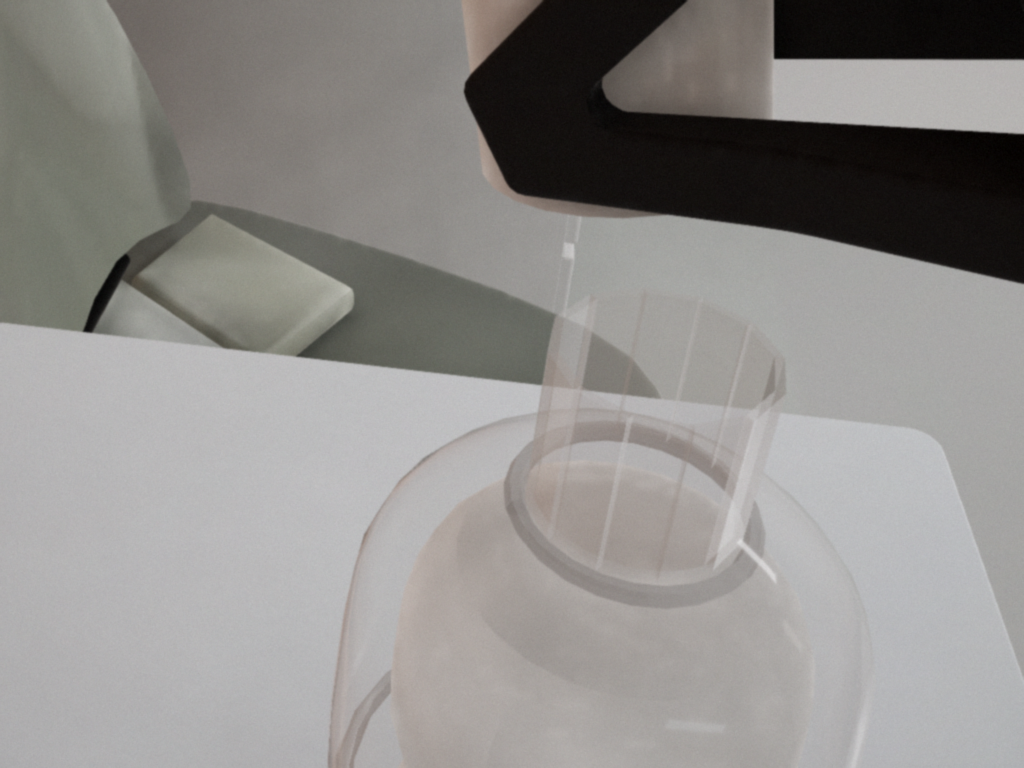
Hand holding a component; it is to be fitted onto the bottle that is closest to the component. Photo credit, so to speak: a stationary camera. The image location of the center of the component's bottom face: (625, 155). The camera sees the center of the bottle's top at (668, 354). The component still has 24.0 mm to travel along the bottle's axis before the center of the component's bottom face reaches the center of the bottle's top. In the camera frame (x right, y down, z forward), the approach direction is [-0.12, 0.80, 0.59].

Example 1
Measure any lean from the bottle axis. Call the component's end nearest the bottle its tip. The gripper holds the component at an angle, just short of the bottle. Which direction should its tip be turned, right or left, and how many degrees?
Left, 12 degrees
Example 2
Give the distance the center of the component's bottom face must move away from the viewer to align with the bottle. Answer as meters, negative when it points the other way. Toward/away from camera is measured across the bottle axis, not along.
-0.007
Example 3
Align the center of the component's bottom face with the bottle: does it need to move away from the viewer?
No
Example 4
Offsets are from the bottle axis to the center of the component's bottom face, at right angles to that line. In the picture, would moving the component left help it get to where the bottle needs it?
No
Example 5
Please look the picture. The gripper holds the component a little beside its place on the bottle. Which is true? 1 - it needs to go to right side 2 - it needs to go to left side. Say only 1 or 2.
1
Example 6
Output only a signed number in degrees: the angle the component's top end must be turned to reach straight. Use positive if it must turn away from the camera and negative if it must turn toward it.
-2
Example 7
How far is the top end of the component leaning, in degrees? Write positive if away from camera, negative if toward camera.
+2°
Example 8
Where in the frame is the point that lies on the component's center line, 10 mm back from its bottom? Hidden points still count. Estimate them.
(621, 80)
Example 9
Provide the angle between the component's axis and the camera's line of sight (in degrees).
67°
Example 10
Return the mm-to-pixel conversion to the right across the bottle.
7.6
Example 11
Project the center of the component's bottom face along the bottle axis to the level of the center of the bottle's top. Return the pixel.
(596, 311)
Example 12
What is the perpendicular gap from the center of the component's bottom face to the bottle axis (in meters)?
0.013 m
